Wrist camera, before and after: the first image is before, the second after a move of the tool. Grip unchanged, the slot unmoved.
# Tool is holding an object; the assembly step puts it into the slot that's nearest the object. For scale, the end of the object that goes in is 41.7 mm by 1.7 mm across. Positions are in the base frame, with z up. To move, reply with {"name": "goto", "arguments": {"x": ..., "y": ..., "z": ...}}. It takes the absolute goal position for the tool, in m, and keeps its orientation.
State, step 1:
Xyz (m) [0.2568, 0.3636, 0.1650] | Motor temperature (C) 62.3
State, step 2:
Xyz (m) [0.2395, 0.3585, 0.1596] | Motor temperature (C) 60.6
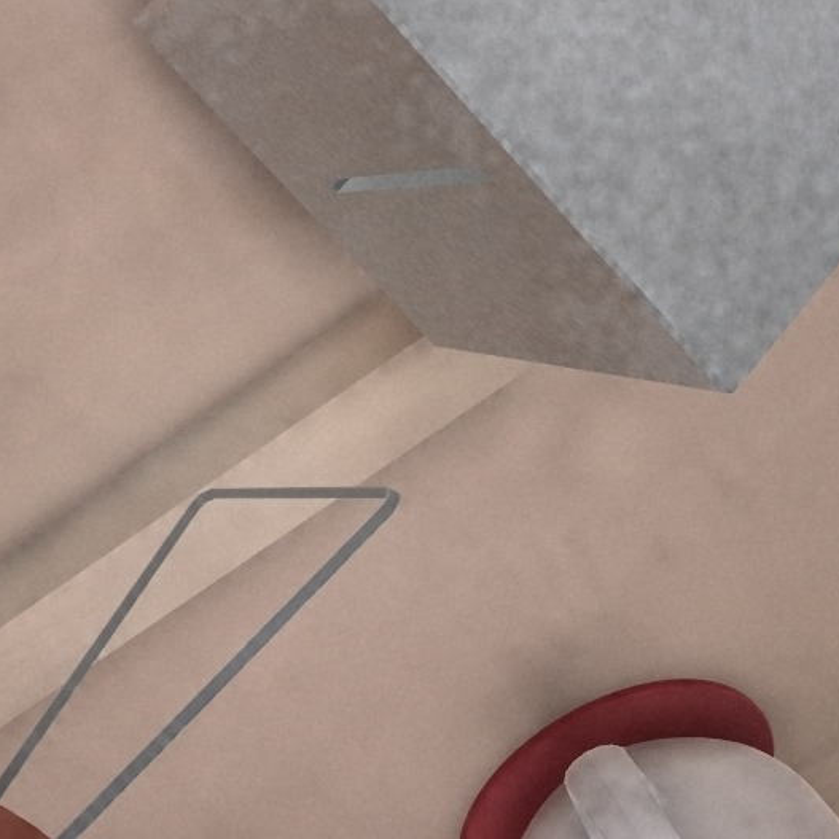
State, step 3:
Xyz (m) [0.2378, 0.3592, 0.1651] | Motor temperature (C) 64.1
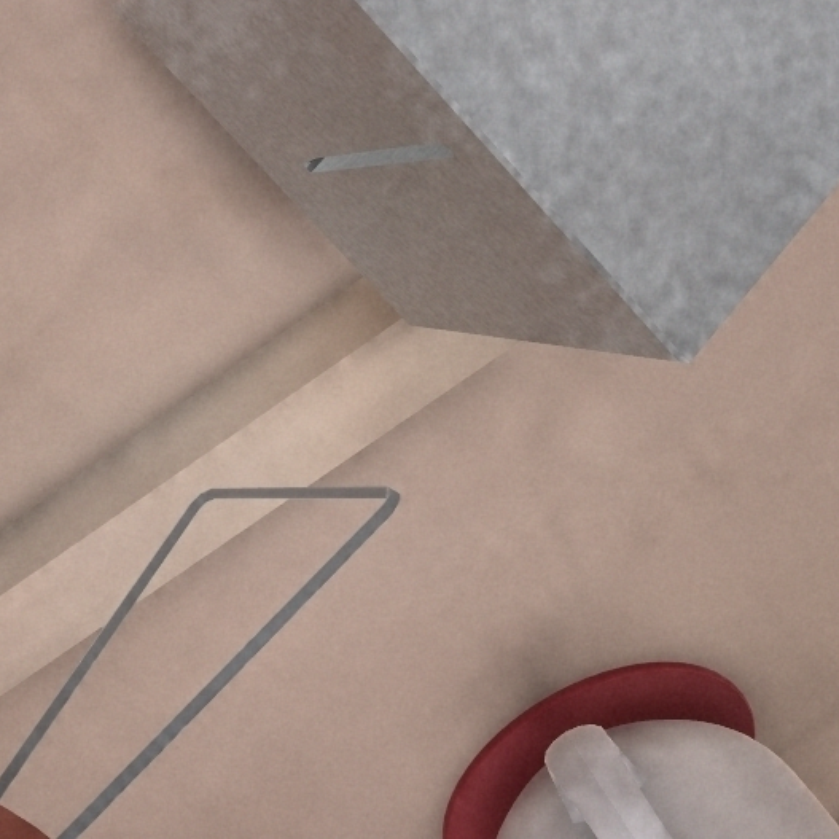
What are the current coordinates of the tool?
[0.2378, 0.3592, 0.1651]

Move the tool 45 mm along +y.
{"name": "goto", "arguments": {"x": 0.2378, "y": 0.4042, "z": 0.1651}}
